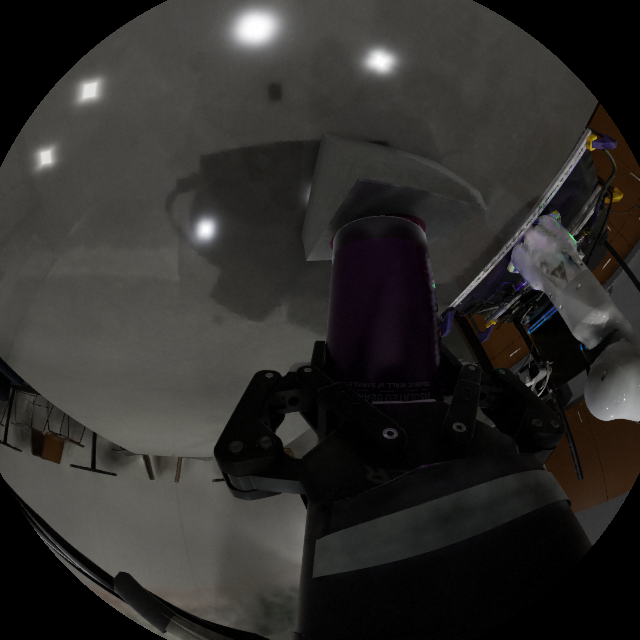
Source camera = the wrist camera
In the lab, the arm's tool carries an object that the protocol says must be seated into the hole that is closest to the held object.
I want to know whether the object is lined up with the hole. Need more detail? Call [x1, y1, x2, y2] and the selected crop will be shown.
[230, 160, 520, 450]
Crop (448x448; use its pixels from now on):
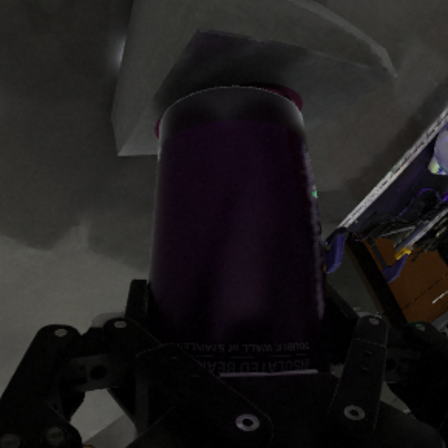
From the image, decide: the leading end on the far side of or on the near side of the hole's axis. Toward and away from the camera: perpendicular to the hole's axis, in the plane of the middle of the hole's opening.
Near side
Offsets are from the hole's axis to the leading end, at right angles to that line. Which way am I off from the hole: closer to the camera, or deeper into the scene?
Closer to the camera.
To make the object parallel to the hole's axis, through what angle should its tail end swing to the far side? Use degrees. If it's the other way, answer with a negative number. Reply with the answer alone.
7
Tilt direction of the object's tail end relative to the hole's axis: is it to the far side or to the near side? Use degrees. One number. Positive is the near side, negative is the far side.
7
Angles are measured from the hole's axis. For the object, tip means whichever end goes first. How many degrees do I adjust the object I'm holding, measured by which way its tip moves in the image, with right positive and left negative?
-9°
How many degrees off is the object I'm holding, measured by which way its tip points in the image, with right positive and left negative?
9°
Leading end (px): (231, 124)
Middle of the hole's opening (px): (229, 121)
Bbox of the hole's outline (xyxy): [163, 87, 294, 146]
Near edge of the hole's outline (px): (221, 91)
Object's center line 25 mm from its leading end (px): (234, 173)
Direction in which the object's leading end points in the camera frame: [0.04, -0.98, 0.19]
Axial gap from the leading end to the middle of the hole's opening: 10.5 mm
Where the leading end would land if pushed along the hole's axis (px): (226, 105)
